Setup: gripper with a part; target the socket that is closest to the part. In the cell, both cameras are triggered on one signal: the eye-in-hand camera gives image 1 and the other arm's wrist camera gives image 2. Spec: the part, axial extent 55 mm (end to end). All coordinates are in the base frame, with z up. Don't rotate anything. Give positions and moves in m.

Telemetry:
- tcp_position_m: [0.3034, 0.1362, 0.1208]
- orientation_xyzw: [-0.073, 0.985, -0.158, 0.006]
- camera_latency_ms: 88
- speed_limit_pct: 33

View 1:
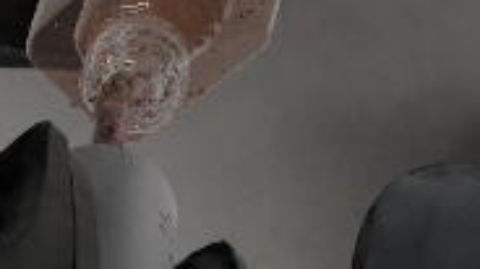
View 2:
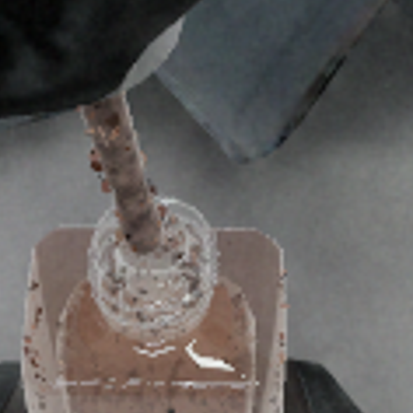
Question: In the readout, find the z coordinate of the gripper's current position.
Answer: 0.1208 m
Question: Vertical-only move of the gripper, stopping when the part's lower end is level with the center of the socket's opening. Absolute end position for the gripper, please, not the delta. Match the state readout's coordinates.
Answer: [0.3034, 0.1362, 0.1180]
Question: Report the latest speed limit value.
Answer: 33%
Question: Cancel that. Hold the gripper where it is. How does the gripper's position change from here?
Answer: [0.0000, 0.0000, 0.0000]
